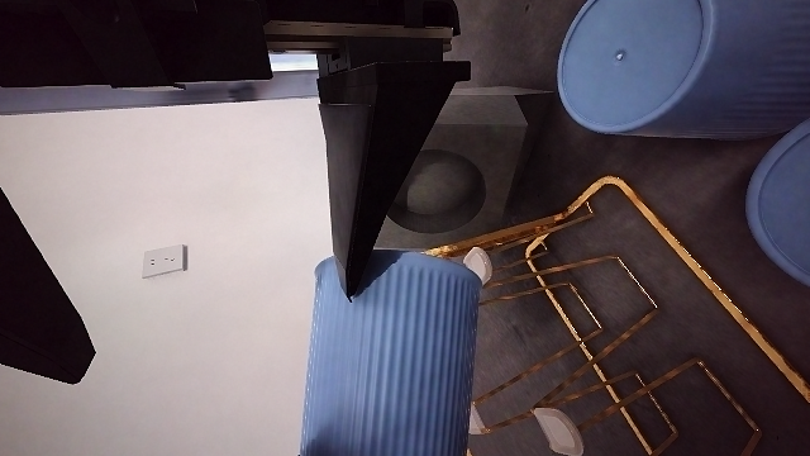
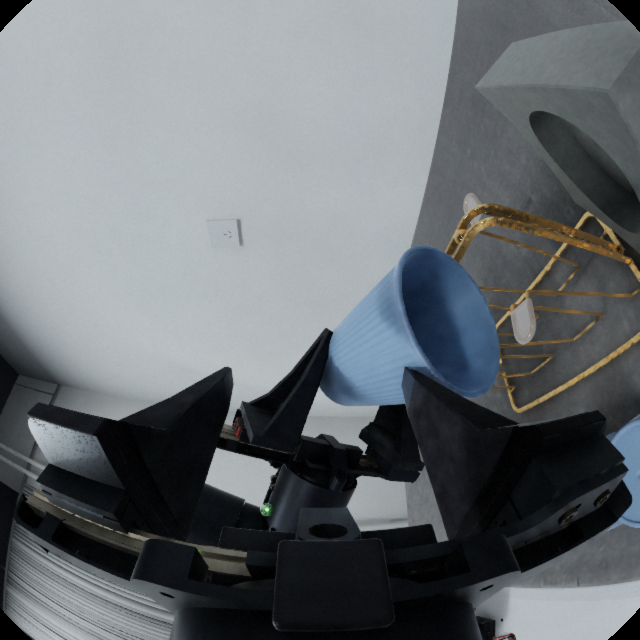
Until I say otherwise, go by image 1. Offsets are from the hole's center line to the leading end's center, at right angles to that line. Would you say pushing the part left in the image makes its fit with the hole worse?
Yes
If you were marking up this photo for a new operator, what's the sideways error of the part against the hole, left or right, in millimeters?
Left, 19 mm
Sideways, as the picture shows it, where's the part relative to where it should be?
Too far left
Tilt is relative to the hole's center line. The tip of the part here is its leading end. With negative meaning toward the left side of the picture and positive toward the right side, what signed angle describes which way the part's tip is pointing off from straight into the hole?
+2°
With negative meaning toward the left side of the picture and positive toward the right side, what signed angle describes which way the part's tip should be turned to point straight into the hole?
-2°
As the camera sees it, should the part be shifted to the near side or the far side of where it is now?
the far side
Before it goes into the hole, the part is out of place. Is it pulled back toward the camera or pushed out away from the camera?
Pulled back
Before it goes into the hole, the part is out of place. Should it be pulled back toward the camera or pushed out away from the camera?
Pushed out
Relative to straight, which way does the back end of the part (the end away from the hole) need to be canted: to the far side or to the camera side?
Camera side
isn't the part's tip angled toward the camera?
yes
